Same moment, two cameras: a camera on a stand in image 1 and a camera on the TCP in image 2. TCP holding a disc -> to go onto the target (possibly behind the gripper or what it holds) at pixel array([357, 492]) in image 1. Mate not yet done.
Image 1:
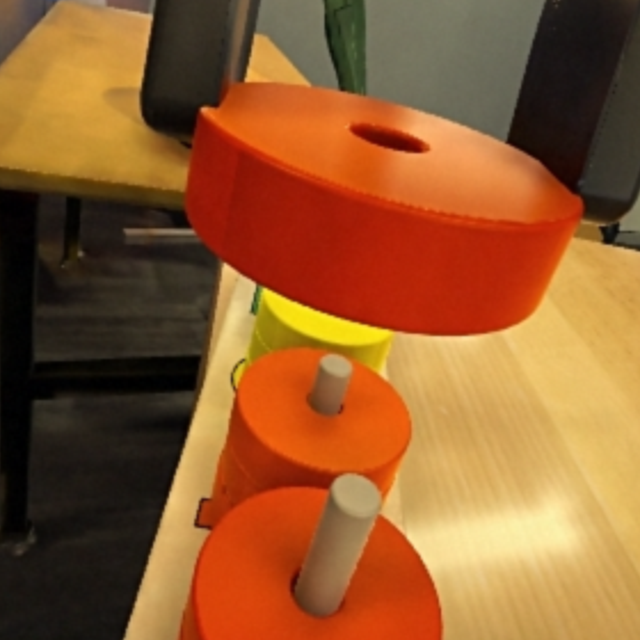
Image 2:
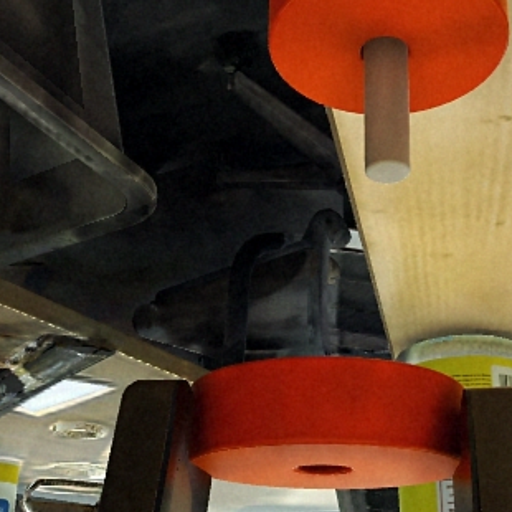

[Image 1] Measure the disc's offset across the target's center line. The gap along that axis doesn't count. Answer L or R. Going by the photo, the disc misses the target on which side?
L
